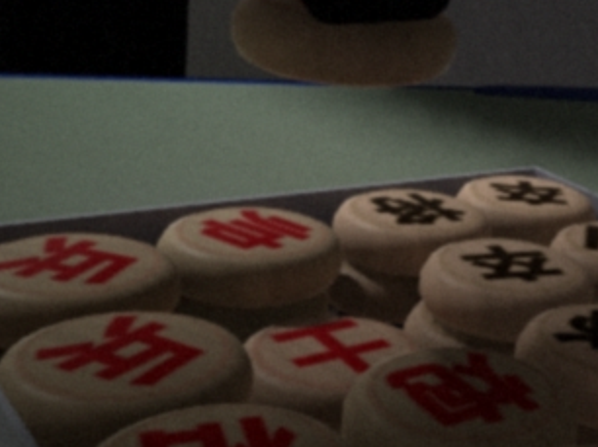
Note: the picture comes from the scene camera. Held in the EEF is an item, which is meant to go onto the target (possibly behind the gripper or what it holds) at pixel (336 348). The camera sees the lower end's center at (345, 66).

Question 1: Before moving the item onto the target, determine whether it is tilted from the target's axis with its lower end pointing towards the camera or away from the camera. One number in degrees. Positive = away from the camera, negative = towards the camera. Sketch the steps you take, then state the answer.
If it were straight, the item would be seen about 79° from end-on
It's seen about 78° from end-on
Its rear end leans 79 - 78 = 1° towards the camera, so its lower end points away from the camera
=> 1
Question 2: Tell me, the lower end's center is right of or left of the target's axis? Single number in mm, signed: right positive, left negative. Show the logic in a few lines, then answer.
Lower end at (345, 66), target at (336, 348)
Gap along the axis ≈ 39.6 mm
Pushed straight on, it lands at (322, 355)
Its miss has a component of 13.1 px left
Scale that way ≈ 7.66 px/mm
Offset = 13.1 / 7.66 = 1.7 mm
=> -1.7
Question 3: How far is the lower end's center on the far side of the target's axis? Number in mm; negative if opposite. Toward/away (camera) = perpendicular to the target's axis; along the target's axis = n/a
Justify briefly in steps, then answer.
Lower end at (345, 66), target at (336, 348)
Gap along the axis ≈ 39.6 mm
Pushed straight on, it lands at (322, 355)
Its miss has a component of 7.9 px towards the camera
Scale that way ≈ 3.37 px/mm
Offset = 7.9 / 3.37 = 2.3 mm
=> -2.3
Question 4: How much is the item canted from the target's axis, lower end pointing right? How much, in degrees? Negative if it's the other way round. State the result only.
1
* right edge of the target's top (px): (429, 350)
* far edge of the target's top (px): (339, 310)
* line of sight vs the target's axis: 64 deg
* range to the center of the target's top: 14.7 cm
